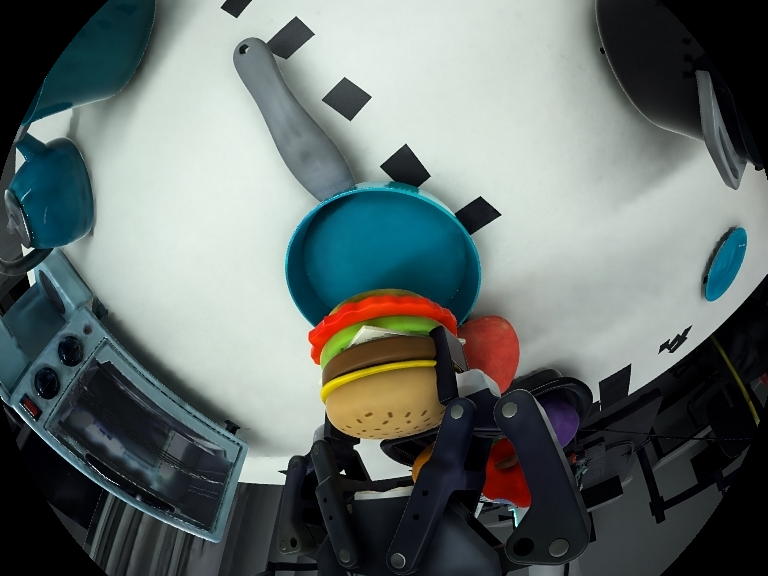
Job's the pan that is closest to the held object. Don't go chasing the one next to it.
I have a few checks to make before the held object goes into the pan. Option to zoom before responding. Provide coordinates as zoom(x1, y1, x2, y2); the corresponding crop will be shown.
zoom(110, 60, 530, 480)
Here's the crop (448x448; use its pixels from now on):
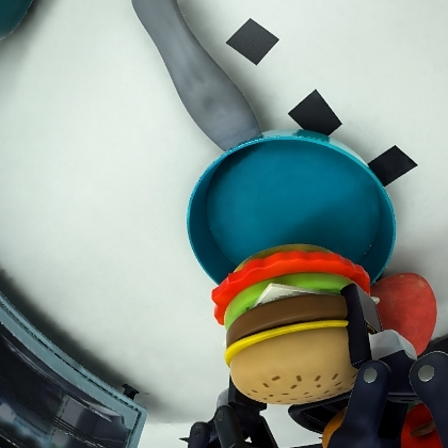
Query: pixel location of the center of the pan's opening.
(288, 242)
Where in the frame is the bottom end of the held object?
(288, 278)
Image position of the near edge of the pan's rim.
(300, 139)
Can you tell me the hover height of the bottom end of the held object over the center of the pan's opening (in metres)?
0.0113 m
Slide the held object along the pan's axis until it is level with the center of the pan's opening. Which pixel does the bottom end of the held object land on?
(289, 265)
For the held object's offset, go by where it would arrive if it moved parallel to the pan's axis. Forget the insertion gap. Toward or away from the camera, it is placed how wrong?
Too far away from the camera
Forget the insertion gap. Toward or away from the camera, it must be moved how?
Toward the camera
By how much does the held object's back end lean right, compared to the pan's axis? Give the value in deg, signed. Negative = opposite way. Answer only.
14
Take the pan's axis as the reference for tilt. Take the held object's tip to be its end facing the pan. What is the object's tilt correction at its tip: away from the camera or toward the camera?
The tip needs 12° away from the camera.
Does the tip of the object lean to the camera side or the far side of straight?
It leans to the camera side, by 12°.
